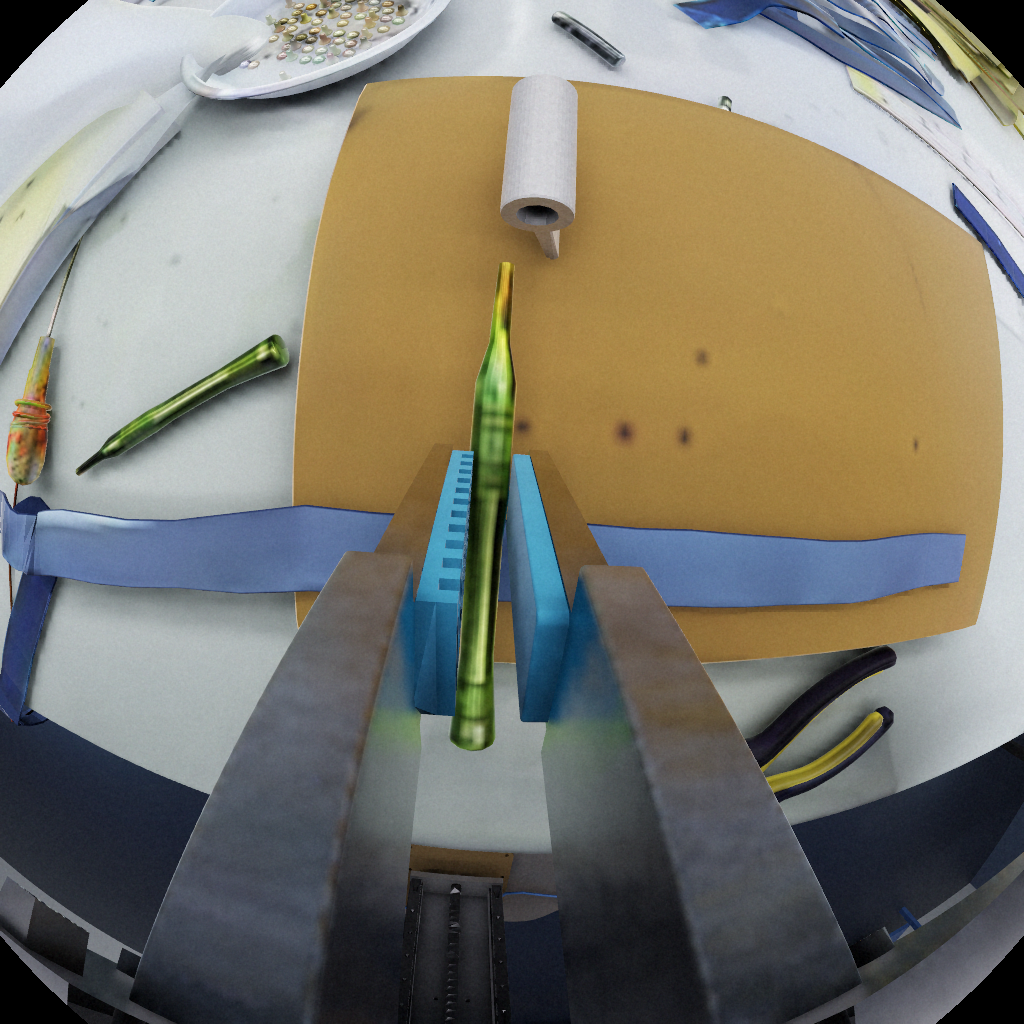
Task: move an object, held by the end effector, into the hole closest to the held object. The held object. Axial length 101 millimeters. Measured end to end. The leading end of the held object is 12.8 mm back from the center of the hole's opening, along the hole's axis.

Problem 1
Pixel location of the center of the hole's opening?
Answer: (537, 215)
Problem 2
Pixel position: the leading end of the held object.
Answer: (506, 265)
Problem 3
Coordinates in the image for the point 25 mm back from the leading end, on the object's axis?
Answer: (496, 383)
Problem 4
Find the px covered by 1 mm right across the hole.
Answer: 4.8
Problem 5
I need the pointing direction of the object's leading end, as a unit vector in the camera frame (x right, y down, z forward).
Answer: [0.08, -0.99, -0.11]
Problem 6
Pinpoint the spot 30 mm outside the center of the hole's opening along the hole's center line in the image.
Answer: (529, 347)
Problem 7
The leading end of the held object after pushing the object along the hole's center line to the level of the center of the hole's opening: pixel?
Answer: (511, 212)
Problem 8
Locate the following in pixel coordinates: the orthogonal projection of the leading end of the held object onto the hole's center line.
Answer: (534, 268)
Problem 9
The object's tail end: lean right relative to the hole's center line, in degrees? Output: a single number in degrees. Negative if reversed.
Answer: -1
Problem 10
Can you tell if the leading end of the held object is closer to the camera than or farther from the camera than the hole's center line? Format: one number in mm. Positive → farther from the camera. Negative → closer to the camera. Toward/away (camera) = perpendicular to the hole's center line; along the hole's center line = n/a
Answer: -0.5
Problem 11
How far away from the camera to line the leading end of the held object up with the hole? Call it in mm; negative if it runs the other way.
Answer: 0.5
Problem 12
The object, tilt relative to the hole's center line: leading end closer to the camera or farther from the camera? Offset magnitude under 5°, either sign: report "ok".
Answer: ok
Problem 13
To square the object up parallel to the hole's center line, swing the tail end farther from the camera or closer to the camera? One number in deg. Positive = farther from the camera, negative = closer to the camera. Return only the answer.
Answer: 1
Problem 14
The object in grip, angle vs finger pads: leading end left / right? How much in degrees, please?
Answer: 0°
